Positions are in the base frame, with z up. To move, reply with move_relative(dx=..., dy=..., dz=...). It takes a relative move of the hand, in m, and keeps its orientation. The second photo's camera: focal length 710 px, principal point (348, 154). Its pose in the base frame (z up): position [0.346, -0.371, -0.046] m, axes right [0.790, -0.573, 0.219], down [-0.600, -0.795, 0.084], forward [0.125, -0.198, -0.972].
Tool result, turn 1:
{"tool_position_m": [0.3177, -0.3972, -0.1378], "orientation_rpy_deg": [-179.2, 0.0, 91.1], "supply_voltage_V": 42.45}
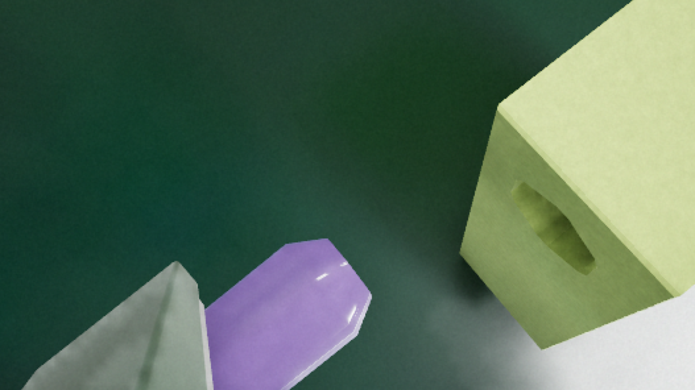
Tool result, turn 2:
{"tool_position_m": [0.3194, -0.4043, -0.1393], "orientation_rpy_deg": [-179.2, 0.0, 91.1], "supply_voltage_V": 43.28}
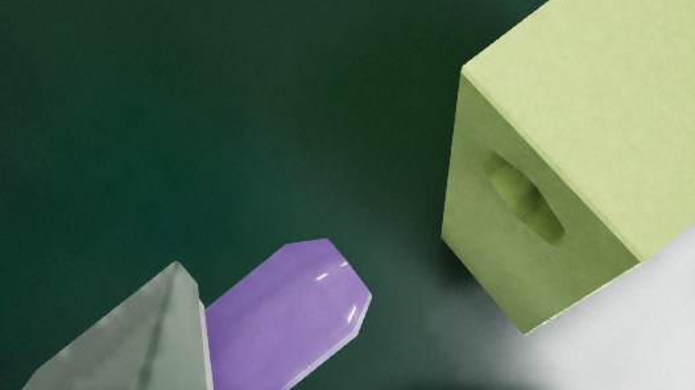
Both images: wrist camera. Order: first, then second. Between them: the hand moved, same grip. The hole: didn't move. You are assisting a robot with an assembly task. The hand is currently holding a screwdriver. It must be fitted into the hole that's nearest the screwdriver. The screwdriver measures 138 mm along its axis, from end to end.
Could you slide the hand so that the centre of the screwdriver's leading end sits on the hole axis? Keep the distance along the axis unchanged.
move_relative(dx=0.0000, dy=-0.0063, dz=0.0041)
